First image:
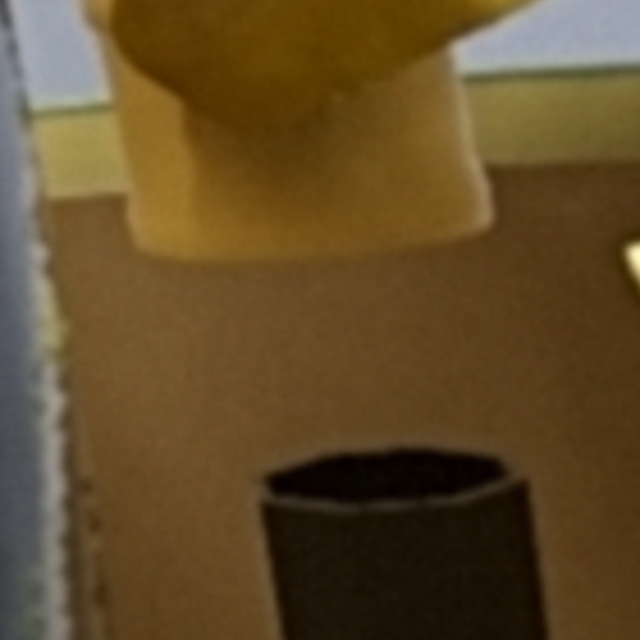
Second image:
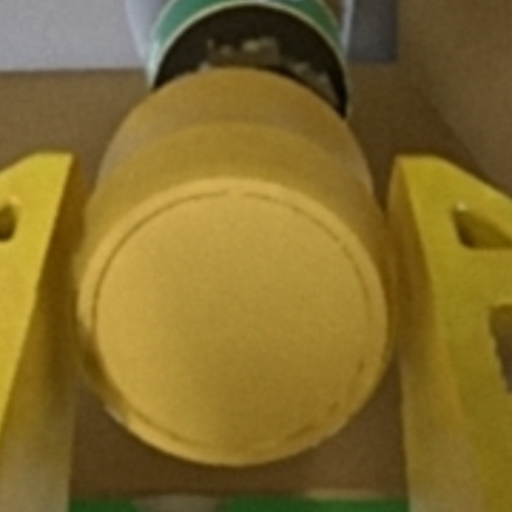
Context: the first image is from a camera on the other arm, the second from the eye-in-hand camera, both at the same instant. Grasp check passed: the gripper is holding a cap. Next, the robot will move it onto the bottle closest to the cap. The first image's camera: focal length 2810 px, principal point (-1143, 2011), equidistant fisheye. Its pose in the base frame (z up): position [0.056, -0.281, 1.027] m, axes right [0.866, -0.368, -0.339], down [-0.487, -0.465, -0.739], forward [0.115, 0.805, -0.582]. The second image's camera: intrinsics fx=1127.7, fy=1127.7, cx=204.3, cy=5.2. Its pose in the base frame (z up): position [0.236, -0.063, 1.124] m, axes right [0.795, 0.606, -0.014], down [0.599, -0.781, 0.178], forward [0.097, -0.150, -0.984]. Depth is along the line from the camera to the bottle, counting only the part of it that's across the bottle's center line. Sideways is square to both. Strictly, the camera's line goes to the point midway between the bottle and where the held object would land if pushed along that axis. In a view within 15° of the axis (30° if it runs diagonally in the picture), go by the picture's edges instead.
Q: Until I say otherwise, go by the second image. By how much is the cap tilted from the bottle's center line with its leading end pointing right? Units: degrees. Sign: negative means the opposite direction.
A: 1
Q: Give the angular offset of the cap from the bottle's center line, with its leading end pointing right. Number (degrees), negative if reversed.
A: 1
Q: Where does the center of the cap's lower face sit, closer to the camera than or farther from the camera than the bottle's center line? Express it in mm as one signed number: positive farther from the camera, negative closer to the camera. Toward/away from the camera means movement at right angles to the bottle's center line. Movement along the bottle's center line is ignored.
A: -2.7
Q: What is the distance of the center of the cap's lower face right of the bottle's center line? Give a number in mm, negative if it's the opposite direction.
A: -3.2
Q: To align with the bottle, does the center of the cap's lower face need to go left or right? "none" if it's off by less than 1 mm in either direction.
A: Right
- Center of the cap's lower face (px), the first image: (313, 228)
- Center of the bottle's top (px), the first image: (385, 475)
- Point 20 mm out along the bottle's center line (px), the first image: (349, 272)
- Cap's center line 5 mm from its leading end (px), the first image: (303, 176)
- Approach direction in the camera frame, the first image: [0.34, 0.74, 0.58]
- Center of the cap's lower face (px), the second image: (234, 197)
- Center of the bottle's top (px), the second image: (255, 154)
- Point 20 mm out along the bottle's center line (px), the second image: (260, 202)
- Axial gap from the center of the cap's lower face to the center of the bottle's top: 25.0 mm
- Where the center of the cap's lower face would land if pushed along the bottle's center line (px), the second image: (232, 139)
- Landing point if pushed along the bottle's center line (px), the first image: (360, 485)
